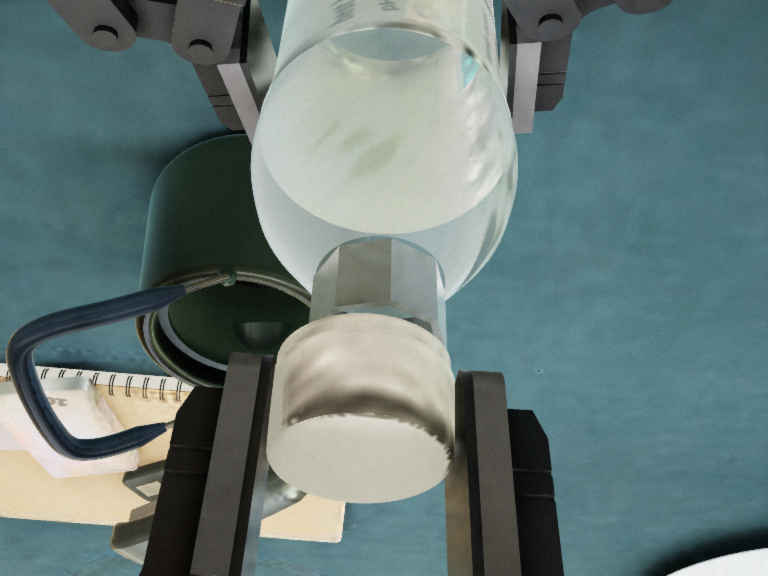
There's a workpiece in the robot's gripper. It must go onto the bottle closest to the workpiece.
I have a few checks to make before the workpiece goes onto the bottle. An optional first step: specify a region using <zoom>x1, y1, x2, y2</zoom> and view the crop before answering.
<zoom>240, 210, 530, 500</zoom>
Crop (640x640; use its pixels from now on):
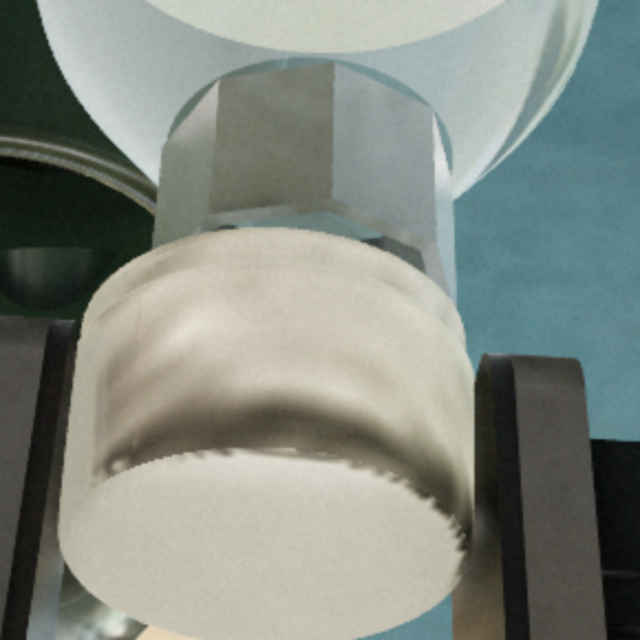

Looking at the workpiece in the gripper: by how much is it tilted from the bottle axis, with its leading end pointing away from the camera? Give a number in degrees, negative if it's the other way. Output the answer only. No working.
-2.6

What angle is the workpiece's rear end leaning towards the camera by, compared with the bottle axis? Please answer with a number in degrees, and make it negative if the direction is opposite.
-2.6

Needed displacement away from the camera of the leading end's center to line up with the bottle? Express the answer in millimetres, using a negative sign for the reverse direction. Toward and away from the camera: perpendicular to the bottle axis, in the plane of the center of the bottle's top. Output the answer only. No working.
4.0

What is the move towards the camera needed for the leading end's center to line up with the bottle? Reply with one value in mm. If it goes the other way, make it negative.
-4.0

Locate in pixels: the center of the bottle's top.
x=304, y=301

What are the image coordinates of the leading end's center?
x=273, y=343

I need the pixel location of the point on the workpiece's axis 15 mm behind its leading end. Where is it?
x=266, y=512

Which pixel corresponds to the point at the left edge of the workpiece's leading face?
x=81, y=336

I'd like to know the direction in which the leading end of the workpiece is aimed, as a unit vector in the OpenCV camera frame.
[0.02, -0.77, 0.64]

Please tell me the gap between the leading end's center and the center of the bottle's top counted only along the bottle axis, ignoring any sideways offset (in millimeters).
7.5 mm

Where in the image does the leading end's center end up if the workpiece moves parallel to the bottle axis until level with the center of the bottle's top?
x=277, y=269
